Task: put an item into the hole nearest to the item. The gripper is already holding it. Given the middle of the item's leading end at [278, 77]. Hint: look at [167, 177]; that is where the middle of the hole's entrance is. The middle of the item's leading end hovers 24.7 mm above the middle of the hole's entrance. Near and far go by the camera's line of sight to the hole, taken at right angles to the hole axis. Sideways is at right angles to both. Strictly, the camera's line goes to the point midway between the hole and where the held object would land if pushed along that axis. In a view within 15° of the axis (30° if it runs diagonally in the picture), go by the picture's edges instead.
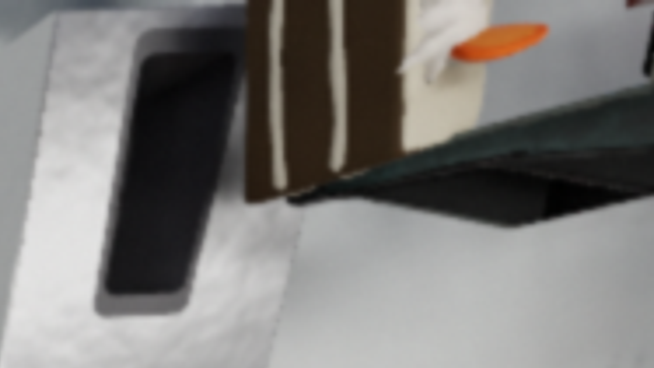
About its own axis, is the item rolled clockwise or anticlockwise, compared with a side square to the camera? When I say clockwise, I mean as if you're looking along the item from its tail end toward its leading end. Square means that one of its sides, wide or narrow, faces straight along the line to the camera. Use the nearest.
clockwise
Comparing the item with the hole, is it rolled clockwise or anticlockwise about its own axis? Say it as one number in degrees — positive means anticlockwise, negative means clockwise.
14
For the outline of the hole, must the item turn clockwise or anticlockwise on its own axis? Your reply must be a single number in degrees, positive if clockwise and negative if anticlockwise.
14
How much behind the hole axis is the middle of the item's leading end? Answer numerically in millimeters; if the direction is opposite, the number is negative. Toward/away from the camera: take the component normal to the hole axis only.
8.6
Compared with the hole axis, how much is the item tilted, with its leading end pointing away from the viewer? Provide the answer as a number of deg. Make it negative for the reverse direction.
-4
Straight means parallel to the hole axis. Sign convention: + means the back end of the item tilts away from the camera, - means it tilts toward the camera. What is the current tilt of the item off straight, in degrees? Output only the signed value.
+4
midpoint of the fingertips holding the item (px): [353, 37]
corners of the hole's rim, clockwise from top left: [142, 53], [239, 50], [188, 292], [97, 296]
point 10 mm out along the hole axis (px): [200, 162]
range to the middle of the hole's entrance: 42.7 cm
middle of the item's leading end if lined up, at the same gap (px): [254, 139]
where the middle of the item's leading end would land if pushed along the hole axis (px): [187, 121]
